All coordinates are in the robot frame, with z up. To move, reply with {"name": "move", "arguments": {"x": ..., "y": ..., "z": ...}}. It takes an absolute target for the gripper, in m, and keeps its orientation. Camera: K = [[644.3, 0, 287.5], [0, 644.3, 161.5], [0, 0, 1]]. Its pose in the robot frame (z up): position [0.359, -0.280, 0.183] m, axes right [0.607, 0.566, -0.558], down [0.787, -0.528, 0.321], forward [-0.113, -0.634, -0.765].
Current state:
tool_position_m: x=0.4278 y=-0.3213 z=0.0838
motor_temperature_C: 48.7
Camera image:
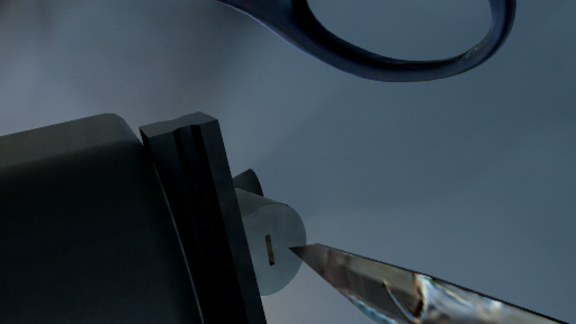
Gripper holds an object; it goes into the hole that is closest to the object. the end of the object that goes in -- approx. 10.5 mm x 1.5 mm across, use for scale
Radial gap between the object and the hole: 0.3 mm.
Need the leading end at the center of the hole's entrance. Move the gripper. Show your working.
Now at x=0.4278 y=-0.3213 z=0.0838
Move by x=-0.0032 y=-0.0051 z=0.0031
x: 0.4278 - 0.0032 = 0.4246
y: -0.3213 - 0.0051 = -0.3264
z: 0.0838 + 0.0031 = 0.0869
Answer: {"name": "move", "arguments": {"x": 0.4246, "y": -0.3264, "z": 0.0869}}
